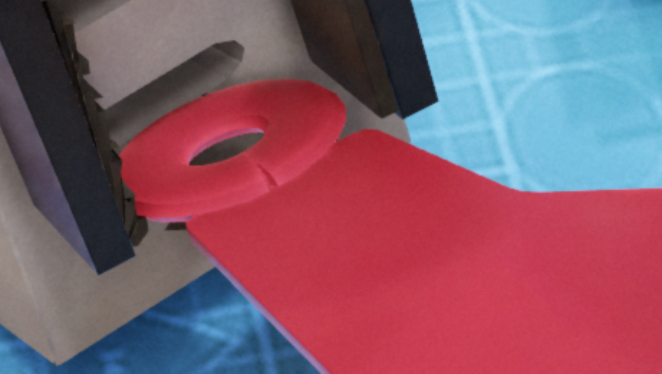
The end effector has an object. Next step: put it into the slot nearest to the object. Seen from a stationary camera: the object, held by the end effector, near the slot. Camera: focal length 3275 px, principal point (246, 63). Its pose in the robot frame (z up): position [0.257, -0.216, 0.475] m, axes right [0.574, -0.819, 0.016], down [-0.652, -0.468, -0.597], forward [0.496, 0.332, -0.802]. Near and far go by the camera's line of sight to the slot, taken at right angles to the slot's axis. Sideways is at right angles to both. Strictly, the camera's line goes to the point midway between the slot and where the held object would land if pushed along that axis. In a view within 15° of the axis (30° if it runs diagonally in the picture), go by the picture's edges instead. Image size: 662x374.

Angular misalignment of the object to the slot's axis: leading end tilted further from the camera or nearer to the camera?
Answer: Further
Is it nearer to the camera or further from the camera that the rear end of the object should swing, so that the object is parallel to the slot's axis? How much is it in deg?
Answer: Further, 3.9°
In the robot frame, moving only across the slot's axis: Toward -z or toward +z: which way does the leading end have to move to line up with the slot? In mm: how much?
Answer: -z, 0.1 mm
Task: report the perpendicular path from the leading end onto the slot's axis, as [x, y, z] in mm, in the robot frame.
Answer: [-0.2, 0.0, -0.1]
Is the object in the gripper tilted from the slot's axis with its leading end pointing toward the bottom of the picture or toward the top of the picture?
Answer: Down
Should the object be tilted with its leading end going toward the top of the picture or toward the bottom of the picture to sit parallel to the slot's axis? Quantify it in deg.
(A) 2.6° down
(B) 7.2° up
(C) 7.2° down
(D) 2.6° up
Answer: D
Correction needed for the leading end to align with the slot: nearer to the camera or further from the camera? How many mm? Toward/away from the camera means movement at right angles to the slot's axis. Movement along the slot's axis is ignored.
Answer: Nearer, 0.1 mm
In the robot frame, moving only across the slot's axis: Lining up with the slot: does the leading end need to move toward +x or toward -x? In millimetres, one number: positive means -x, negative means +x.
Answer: 0.2
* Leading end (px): (165, 120)
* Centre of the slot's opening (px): (143, 108)
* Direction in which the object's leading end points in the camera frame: [-0.52, -0.23, 0.82]
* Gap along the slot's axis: 6.5 mm
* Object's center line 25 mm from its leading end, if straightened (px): (251, 171)
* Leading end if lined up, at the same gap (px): (165, 121)
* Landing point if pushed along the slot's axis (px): (144, 107)
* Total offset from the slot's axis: 0.2 mm
